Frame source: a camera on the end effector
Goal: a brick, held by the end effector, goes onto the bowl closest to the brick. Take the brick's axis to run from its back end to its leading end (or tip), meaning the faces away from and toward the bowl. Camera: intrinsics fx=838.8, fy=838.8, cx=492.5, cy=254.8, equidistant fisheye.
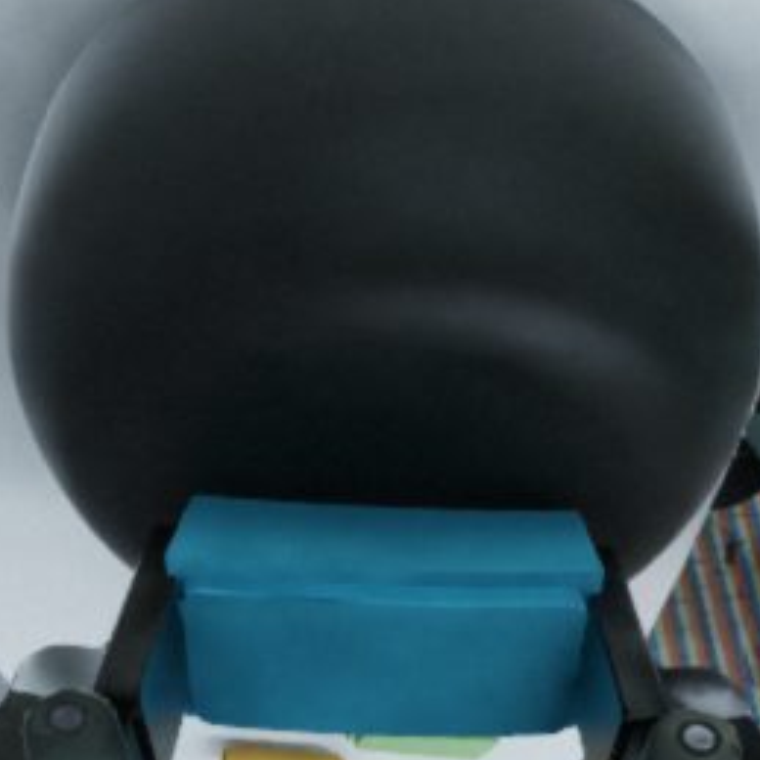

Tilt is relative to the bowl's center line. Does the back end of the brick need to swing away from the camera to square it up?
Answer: Yes
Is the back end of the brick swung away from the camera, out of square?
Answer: No
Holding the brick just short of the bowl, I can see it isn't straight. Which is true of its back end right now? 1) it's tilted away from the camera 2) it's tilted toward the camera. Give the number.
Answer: 2
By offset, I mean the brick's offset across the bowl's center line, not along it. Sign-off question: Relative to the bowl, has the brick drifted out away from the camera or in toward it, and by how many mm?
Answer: Out away from the camera, 4 mm
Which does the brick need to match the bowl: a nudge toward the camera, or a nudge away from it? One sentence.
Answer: It needs a nudge toward the camera.
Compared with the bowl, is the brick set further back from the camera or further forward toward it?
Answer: Further back
